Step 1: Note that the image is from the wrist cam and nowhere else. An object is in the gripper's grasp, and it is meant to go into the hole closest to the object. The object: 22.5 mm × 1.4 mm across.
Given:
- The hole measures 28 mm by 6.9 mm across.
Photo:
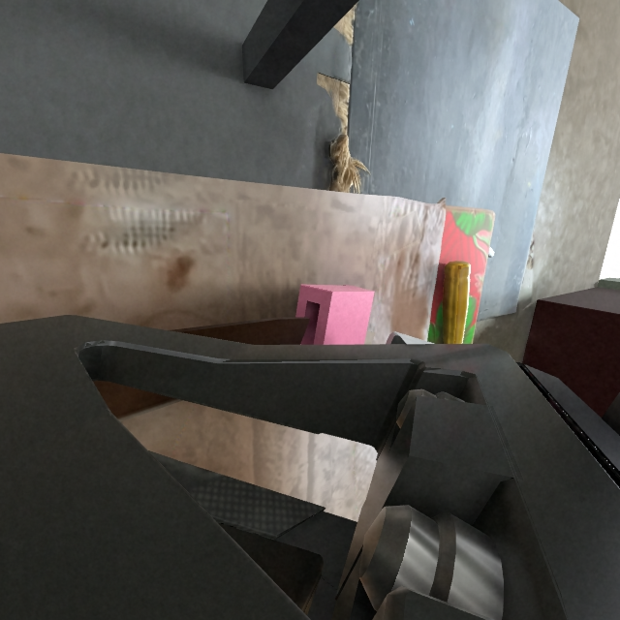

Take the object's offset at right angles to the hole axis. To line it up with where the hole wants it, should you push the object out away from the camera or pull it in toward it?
Push out
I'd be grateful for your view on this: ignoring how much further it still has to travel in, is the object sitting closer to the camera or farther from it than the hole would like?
closer
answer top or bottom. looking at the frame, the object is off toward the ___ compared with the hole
bottom
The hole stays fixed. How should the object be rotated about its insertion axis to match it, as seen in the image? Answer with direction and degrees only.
counterclockwise 13.1 degrees
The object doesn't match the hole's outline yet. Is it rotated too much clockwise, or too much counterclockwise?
It's rotated too much clockwise.
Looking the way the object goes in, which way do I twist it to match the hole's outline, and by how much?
Counterclockwise, 13.1°
